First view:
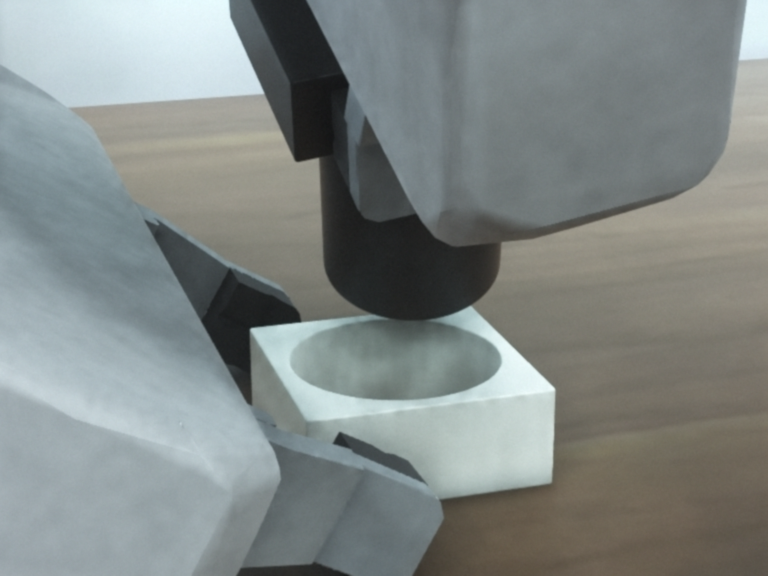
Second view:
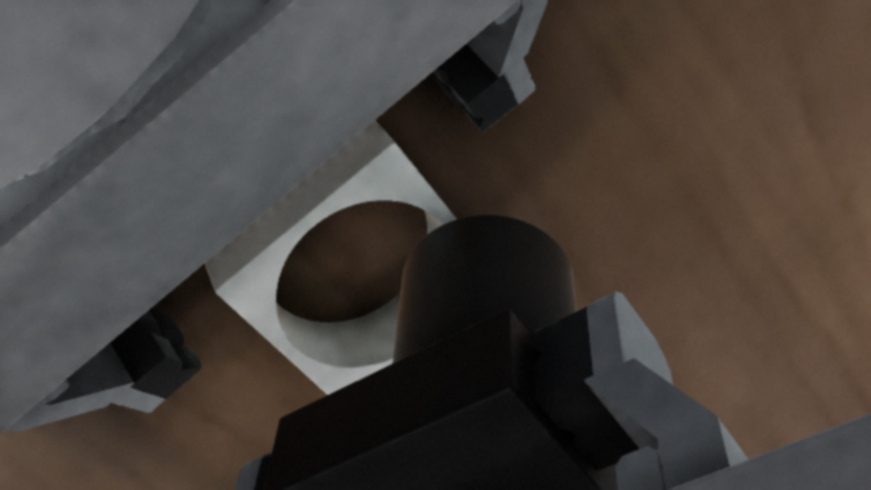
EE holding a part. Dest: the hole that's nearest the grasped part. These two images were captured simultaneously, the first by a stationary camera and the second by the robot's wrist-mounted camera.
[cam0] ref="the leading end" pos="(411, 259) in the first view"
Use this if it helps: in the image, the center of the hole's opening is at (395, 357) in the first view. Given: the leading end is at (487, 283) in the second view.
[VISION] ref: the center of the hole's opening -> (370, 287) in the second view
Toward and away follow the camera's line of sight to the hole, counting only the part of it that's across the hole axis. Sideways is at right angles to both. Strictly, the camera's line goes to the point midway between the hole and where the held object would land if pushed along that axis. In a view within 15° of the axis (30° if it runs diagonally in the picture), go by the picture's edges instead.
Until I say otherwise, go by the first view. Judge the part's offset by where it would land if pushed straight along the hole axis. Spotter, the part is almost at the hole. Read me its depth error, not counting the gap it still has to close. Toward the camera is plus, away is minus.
-22 mm
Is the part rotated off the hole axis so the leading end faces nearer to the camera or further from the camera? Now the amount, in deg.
further, 24.8°
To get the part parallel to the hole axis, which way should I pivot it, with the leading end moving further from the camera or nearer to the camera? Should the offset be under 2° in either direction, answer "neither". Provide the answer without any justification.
nearer
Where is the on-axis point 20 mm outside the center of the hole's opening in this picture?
(395, 259)
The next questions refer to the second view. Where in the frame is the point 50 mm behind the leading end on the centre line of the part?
(486, 466)
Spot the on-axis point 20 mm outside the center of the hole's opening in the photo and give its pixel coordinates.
(401, 336)
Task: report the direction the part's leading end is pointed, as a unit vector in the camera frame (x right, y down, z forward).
[0.04, -0.59, 0.80]
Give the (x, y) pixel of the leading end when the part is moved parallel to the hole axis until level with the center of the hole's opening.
(464, 255)
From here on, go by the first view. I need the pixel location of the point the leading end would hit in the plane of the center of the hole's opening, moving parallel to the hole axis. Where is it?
(411, 317)
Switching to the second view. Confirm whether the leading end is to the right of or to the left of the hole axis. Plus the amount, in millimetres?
right, 21 mm
